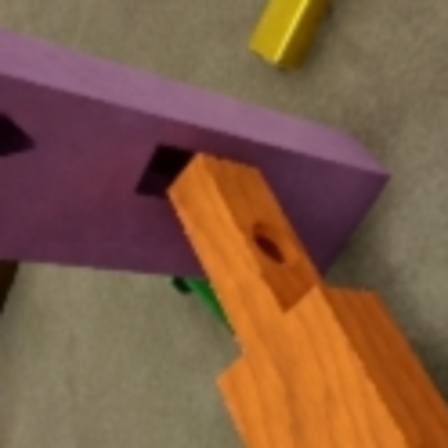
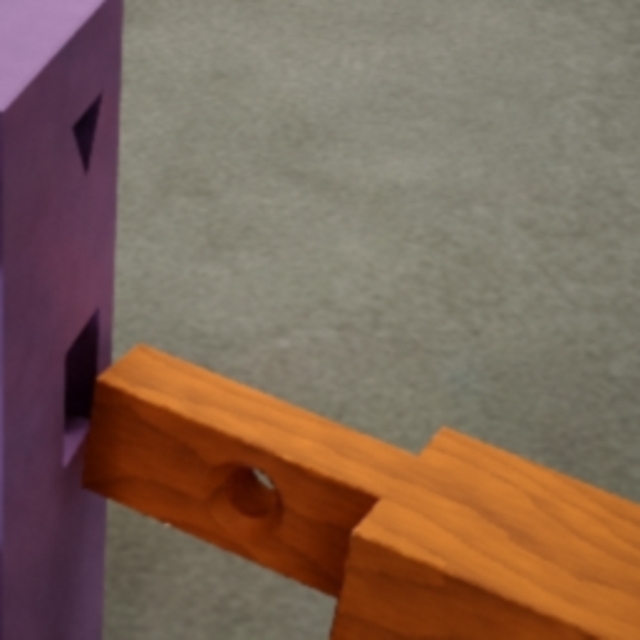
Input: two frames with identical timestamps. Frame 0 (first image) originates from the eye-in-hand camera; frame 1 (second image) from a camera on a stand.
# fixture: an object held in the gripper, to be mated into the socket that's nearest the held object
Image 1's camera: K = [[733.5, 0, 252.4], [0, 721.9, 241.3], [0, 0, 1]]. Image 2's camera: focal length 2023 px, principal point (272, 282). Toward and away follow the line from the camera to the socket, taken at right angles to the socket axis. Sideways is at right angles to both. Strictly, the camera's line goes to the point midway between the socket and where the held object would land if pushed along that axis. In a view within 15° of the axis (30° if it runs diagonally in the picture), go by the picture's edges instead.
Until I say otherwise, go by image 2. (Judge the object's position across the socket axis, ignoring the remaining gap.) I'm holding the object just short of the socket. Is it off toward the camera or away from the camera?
It's off away from the camera.
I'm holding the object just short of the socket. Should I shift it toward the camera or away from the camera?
I should shift it toward the camera.
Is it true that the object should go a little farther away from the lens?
No
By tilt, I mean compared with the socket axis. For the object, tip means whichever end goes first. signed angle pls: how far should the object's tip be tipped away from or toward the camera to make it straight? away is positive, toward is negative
-7°
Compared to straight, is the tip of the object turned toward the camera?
No
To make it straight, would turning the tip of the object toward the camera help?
Yes
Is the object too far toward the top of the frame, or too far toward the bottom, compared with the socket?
Too far toward the bottom
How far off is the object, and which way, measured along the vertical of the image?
3 mm toward the bottom
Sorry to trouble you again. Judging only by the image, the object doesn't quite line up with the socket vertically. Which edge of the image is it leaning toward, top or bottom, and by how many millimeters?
Bottom, 3 mm
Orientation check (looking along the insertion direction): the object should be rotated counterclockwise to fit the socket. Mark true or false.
True
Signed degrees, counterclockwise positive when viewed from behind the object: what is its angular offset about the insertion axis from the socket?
-4
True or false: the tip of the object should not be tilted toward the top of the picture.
True
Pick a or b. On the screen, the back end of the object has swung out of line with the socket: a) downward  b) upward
a
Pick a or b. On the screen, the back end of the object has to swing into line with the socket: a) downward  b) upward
b
